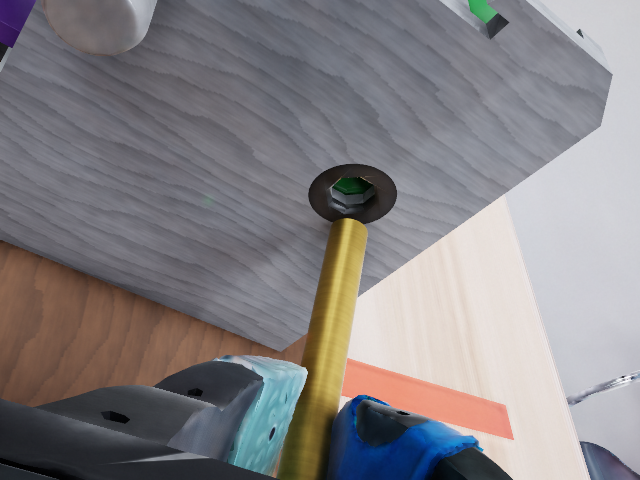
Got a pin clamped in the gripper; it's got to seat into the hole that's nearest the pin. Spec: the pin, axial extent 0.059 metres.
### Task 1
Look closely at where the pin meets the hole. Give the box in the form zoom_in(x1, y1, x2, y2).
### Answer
zoom_in(270, 140, 510, 380)
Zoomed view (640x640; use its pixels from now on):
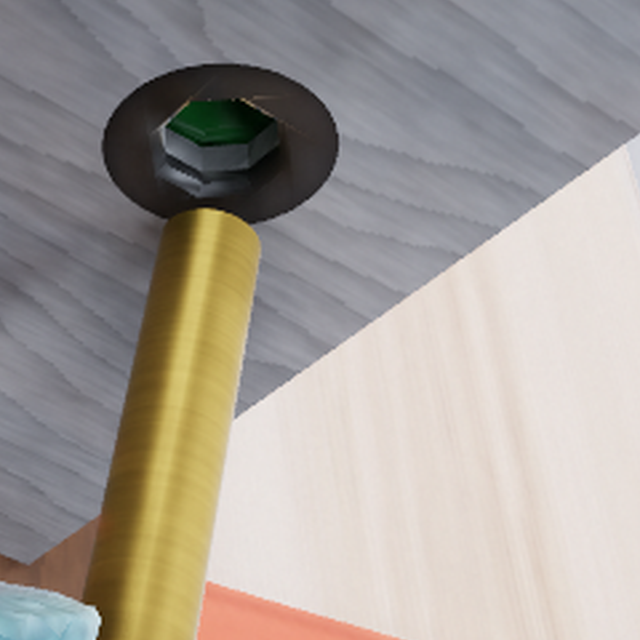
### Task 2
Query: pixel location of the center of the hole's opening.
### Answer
[221, 148]
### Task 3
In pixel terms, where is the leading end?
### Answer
[211, 238]
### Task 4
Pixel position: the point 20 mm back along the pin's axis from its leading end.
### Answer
[172, 443]
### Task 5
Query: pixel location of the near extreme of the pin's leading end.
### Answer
[211, 203]
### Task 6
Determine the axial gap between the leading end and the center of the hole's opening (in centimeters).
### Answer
0.22
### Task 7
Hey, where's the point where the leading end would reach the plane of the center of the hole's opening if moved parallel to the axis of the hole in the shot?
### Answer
[211, 218]
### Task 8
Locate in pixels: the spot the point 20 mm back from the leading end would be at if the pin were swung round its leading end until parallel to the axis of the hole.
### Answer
[208, 448]
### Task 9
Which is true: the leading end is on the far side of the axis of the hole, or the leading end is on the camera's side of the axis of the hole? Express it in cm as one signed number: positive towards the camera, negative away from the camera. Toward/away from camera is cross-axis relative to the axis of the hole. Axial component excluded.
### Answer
-0.79
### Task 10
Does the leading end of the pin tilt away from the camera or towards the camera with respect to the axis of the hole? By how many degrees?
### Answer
1° away
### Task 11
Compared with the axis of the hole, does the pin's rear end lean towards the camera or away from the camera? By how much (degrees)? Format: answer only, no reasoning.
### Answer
1° towards
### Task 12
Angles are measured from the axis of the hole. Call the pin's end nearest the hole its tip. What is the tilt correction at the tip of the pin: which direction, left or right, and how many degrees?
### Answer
Left, 8°
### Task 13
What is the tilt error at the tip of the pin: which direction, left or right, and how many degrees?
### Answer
Right, 8°
